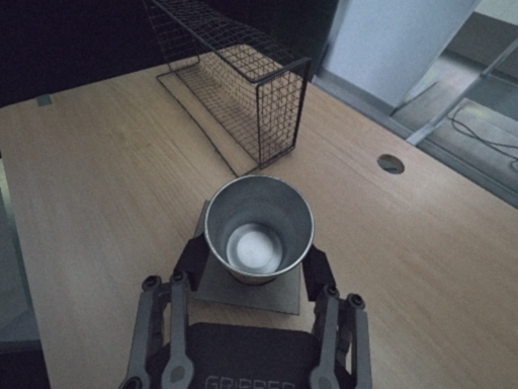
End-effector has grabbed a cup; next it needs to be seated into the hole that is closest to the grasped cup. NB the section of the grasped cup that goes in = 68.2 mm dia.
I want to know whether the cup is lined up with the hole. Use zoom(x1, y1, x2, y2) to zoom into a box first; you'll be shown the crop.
zoom(180, 180, 320, 320)
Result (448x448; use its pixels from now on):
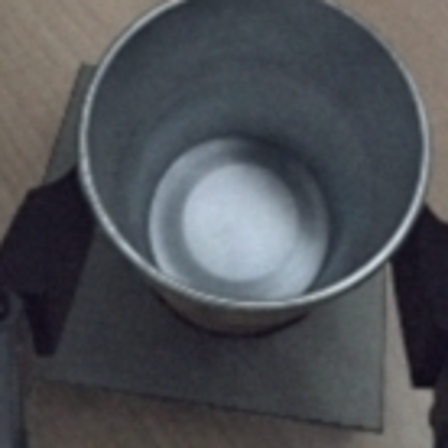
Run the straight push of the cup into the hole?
Yes. It's lined up and straight, so guide it straight in.
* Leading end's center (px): (240, 221)
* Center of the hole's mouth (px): (241, 222)
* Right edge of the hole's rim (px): (345, 240)
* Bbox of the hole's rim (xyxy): [134, 125, 345, 339]
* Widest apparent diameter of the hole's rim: 214 px
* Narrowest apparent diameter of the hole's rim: 210 px
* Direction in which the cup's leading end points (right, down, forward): [-0.06, 0.52, 0.85]
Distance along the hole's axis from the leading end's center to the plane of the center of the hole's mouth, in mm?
Hard to tell at this size: roughly 0 to 14 mm. A closer look would help.
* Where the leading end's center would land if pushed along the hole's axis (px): (239, 223)
